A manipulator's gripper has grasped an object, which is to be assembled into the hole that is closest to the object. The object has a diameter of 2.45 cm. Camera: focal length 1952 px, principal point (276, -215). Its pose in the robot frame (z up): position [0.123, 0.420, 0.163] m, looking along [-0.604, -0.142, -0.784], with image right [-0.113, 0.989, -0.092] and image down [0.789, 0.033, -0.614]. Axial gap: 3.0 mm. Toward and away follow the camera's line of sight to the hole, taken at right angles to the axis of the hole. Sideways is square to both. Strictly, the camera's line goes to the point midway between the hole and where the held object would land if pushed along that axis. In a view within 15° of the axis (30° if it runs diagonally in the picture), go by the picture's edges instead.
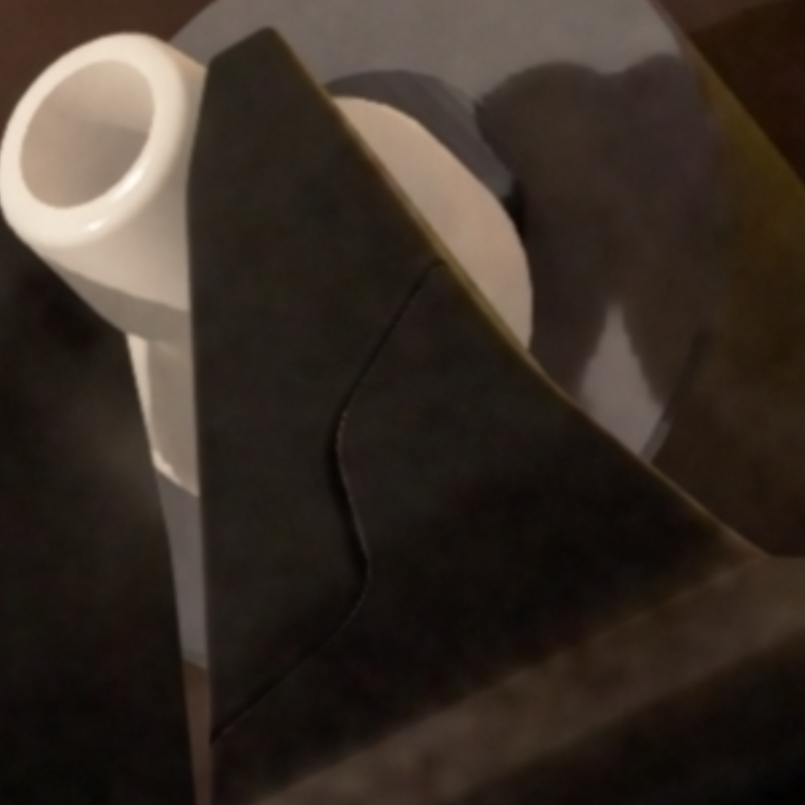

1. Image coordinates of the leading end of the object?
(351, 340)
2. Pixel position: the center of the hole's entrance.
(341, 249)
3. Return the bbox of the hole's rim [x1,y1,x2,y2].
[173, 70, 523, 450]
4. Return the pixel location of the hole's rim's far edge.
(225, 159)
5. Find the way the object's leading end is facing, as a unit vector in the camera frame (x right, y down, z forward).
[0.51, 0.56, 0.65]
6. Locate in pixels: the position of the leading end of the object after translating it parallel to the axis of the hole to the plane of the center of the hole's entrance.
(374, 358)
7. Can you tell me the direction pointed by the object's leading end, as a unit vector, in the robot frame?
[-0.01, 0.43, -0.90]
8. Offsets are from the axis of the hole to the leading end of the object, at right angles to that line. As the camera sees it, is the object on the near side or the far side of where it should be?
the near side
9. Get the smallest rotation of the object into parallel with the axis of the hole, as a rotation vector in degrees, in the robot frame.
[1, 0, 0]
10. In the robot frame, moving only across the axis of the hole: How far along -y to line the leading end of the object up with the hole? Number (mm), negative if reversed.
+2.9
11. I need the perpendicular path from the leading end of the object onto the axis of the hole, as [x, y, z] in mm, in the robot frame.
[-7.7, -2.9, -1.4]
